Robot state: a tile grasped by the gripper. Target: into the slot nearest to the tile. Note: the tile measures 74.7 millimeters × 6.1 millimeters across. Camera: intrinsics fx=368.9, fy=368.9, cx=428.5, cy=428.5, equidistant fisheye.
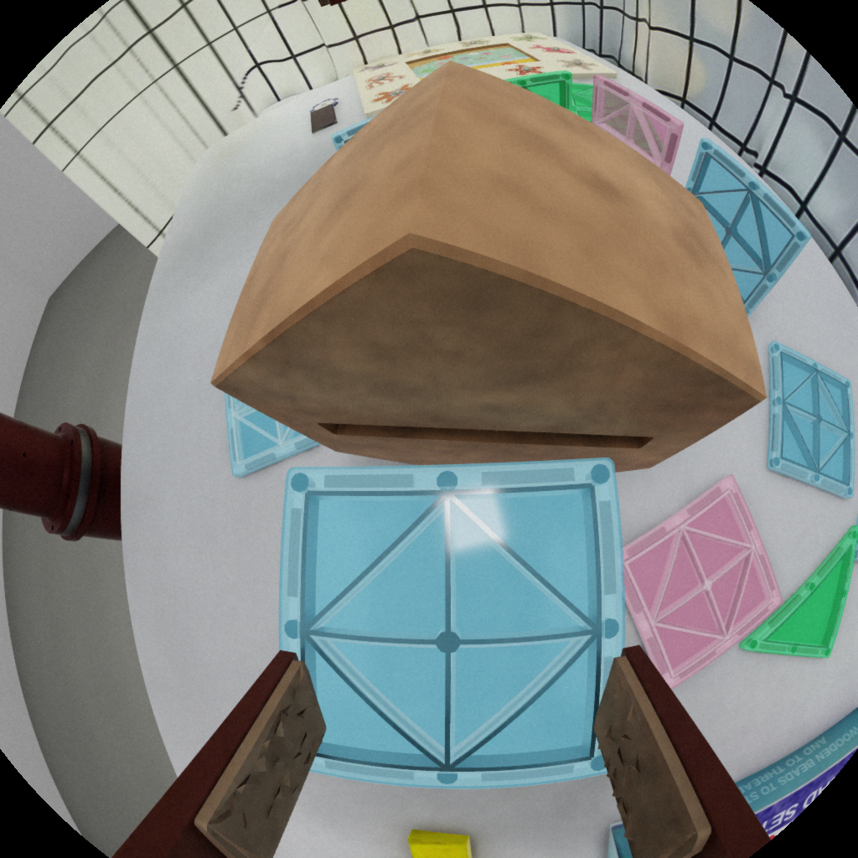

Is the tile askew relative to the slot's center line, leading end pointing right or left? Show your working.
Leading end at x=447, y=467
50 mm back along its center line: x=448, y=693
If it were straight, that would be at x=423, y=685
The difference has a component of 26.2 px right
At about 4.66 px/mm, that's 26.2 / 4.66 = 5.6 mm
Its rear end leans asin(5.6 / 50) = 6° that way, so its leading end points left
=> left
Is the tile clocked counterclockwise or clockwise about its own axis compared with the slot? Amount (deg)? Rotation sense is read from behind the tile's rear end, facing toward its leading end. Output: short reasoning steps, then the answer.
Across its leading end, its midline runs from x=293, y=469 to x=607, y=460
Matched to the slot, that would run from x=301, y=473 to x=612, y=454
So it's rolled about 6° clockwise
=> clockwise, 6°
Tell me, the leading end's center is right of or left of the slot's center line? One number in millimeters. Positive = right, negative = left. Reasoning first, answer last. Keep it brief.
Leading end at x=447, y=467, slot at x=479, y=436
Gap along the axis ≈ 8.2 mm
Pushed straight in, it lands at x=450, y=431
Its miss has a component of 29.1 px left
Scale that way ≈ 4.39 px/mm
Offset = 29.1 / 4.39 = 6.6 mm
=> -6.6
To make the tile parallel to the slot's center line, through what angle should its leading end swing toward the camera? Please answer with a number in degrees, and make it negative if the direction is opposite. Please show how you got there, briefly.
If it were straight, the tile would be seen about 80° from end-on
It's seen about 76° from end-on
Its rear end leans 80 - 76 = 4° toward the camera, so its leading end points away from the camera
=> 4
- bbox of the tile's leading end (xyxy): [288, 456, 611, 472]
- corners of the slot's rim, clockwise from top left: x=315, y=422, x=655, y=437, x=639, y=448, x=334, y=434
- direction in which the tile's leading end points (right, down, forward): [0.00, -0.94, 0.35]
